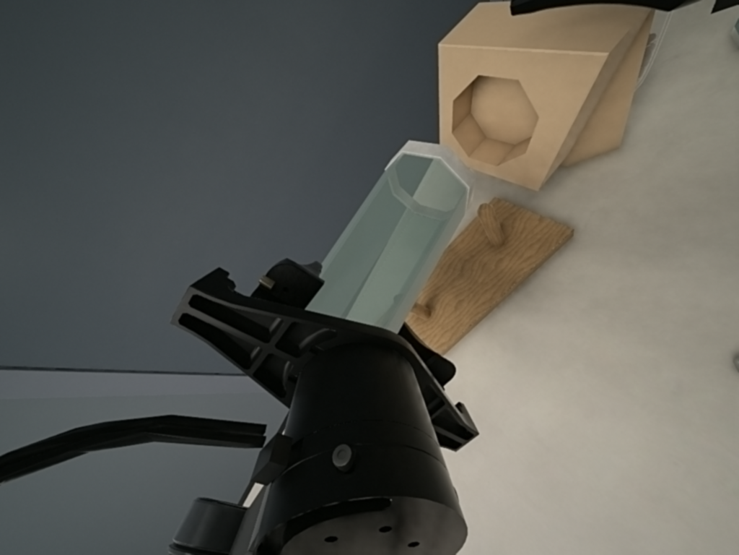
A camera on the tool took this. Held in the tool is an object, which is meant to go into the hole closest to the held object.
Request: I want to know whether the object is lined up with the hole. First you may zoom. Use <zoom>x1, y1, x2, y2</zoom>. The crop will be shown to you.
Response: <zoom>220, 30, 620, 430</zoom>
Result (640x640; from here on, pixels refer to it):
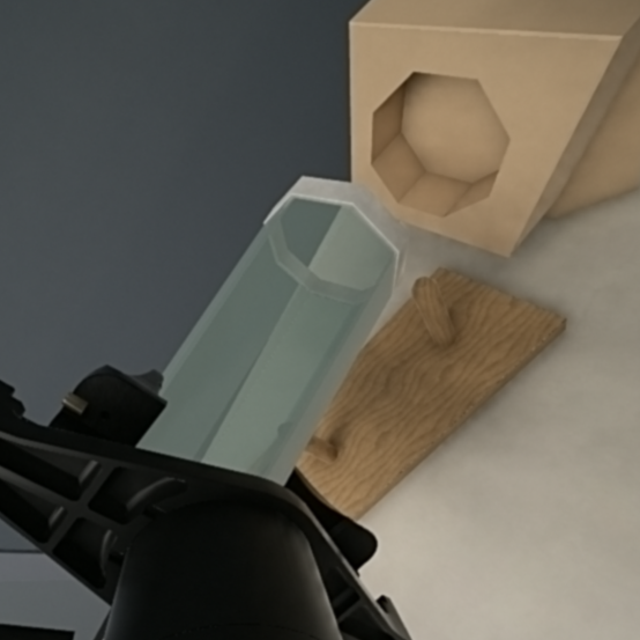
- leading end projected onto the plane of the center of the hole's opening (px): (421, 148)
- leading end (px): (337, 242)
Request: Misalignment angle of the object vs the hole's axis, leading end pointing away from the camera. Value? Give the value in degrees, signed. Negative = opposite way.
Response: +5
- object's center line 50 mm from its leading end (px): (294, 310)
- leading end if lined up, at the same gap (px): (345, 248)
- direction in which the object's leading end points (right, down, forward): [0.52, -0.83, 0.18]
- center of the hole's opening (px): (429, 154)
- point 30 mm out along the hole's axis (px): (399, 188)
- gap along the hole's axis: 80.6 mm
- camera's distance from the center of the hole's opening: 27.9 cm
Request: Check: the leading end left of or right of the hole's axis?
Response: left
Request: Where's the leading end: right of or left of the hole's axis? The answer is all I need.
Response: left
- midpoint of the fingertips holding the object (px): (212, 432)
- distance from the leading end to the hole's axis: 5.8 mm
